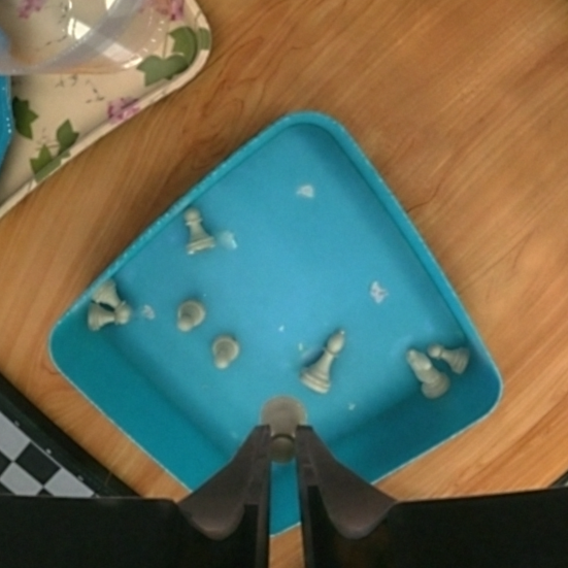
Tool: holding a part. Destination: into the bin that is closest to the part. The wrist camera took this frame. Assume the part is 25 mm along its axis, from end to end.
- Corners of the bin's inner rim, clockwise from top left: (38, 347), (316, 98), (510, 399), (257, 544)
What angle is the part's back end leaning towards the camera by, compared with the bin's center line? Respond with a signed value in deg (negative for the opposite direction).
-3
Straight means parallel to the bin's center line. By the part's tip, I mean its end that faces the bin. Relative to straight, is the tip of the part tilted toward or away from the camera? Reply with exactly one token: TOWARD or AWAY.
TOWARD
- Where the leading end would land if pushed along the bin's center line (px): (285, 344)
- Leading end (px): (283, 413)
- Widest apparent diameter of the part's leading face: 46 px
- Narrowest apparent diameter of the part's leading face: 37 px
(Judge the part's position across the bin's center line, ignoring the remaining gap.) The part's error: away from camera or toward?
Toward the camera.
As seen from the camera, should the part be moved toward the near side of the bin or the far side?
far
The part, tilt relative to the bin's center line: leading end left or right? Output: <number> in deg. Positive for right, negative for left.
0
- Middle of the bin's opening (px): (277, 371)
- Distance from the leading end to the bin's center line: 14.5 mm
